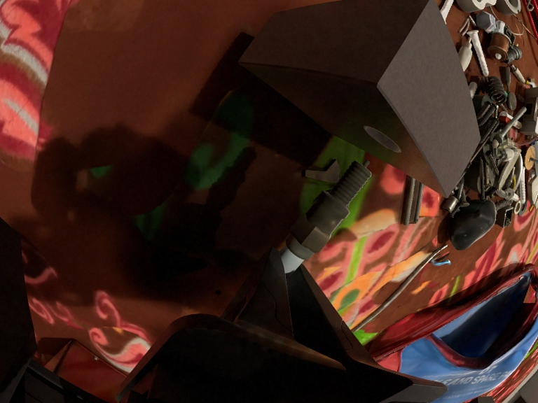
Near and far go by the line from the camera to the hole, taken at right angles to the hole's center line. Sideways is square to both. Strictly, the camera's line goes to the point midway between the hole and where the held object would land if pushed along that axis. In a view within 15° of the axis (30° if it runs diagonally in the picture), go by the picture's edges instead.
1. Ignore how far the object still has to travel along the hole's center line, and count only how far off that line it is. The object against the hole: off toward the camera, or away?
away

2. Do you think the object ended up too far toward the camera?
No

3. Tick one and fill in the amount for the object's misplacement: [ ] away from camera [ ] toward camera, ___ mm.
Away from camera, 4.5 mm

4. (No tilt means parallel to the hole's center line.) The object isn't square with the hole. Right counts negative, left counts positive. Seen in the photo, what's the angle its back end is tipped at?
3.1°

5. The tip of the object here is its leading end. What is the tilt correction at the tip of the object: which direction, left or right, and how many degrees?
Left, 3.1°
